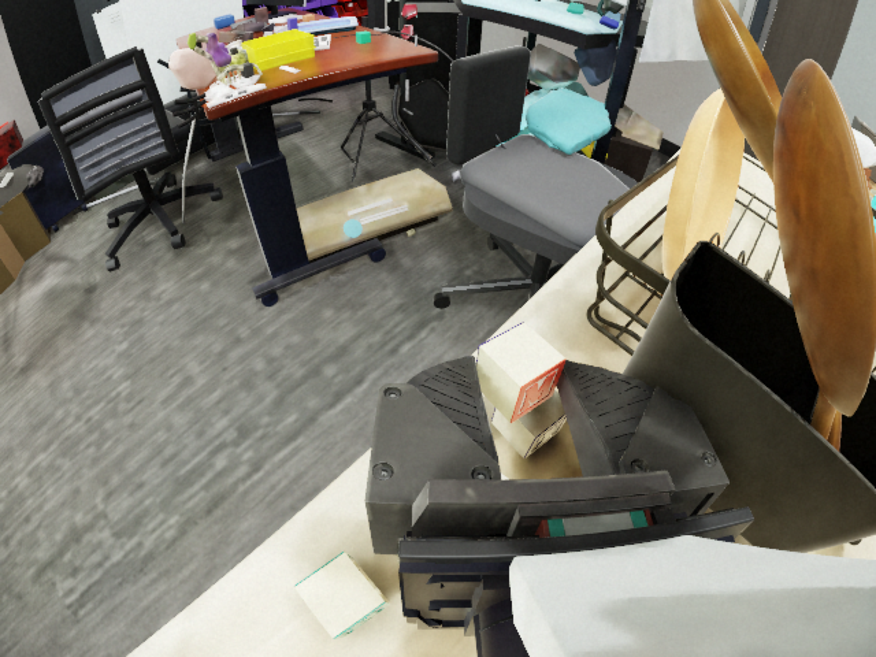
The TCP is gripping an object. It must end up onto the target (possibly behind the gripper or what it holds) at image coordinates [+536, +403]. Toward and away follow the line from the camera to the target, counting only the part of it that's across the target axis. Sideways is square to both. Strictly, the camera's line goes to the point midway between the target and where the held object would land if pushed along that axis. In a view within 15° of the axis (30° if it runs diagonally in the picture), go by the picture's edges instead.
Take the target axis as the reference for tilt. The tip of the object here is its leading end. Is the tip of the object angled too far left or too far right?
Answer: Too far right

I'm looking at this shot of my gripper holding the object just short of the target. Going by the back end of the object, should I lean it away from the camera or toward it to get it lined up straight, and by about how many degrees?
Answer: Toward the camera, 6°

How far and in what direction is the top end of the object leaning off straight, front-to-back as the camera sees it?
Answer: 6° away from the camera

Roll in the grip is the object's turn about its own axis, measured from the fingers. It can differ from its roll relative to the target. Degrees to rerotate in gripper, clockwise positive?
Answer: +35°

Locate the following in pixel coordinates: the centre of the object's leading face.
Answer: [512, 389]

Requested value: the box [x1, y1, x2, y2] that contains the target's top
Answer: [497, 370, 574, 439]

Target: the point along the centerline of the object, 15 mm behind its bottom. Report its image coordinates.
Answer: [517, 371]

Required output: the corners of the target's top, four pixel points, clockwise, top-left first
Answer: [497, 397], [536, 370], [574, 408], [535, 439]

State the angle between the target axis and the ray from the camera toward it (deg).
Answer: 32

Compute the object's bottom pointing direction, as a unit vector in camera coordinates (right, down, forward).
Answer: [-0.03, 0.71, 0.71]

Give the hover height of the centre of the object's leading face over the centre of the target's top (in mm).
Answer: 8.7

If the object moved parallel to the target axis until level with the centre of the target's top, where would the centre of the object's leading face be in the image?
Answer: [509, 398]
